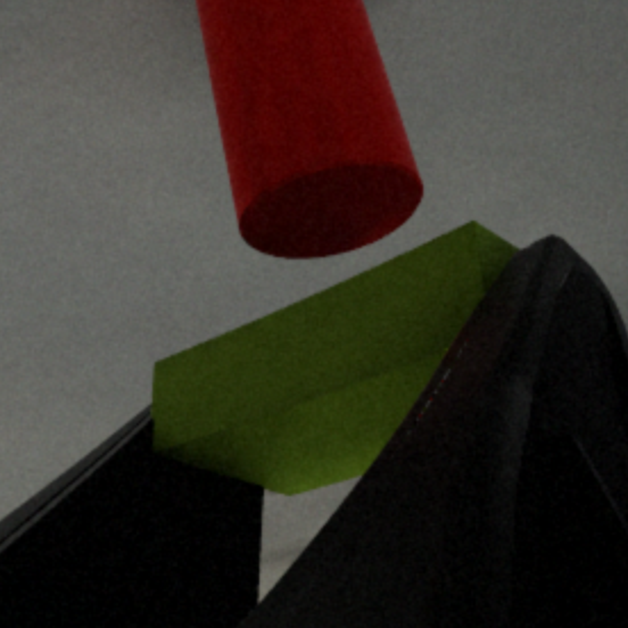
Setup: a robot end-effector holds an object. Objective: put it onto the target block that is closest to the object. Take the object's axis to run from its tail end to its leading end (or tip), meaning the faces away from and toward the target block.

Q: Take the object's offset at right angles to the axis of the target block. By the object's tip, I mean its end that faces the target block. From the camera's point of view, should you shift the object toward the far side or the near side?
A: The near side

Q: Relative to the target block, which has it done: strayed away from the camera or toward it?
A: away

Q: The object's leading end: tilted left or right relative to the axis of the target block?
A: right

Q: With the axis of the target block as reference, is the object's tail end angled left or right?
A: left

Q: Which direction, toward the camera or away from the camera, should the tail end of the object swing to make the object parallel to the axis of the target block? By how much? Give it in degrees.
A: 5 deg away

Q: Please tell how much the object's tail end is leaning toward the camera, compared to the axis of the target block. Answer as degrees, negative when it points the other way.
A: 5
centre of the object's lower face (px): (365, 334)
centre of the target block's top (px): (332, 215)
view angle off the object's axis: 64 deg
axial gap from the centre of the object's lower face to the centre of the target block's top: 16.4 mm
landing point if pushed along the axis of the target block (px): (335, 221)
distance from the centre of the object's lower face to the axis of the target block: 2.0 mm
